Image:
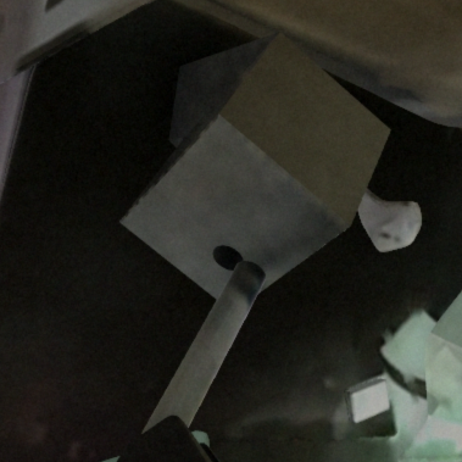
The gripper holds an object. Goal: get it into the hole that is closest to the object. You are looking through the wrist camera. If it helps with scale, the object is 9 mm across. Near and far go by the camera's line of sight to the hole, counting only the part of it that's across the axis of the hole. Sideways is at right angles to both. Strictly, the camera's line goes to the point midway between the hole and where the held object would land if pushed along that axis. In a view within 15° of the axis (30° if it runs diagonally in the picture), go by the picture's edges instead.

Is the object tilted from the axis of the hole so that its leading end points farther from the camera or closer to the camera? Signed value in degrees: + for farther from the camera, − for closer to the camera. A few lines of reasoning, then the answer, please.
Leading end at (254, 266)
30 mm back along its center line: (207, 352)
If it were straight, that would be at (211, 346)
The difference has a component of 8.8 px farther from the camera
At about 2.24 px/mm, that's 8.8 / 2.24 = 3.9 mm
Its back end leans asin(3.9 / 30) = 7° that way, so its leading end points closer to the camera
Final answer: -7
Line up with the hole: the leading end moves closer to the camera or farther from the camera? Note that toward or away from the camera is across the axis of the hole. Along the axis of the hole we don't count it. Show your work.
Leading end at (254, 266), hole at (228, 258)
Gap along the axis ≈ 2.3 mm
Pushed straight in, it lands at (256, 261)
Its miss has a component of 11.2 px closer to the camera
Scale that way ≈ 2.28 px/mm
Offset = 11.2 / 2.28 = 4.9 mm
Final answer: Farther
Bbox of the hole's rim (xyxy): [212, 245, 243, 270]
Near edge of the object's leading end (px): (257, 260)
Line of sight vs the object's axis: 57 degrees
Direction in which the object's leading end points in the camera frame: [0.38, -0.66, 0.64]
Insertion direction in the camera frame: [0.34, -0.58, 0.74]
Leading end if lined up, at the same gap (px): (225, 263)
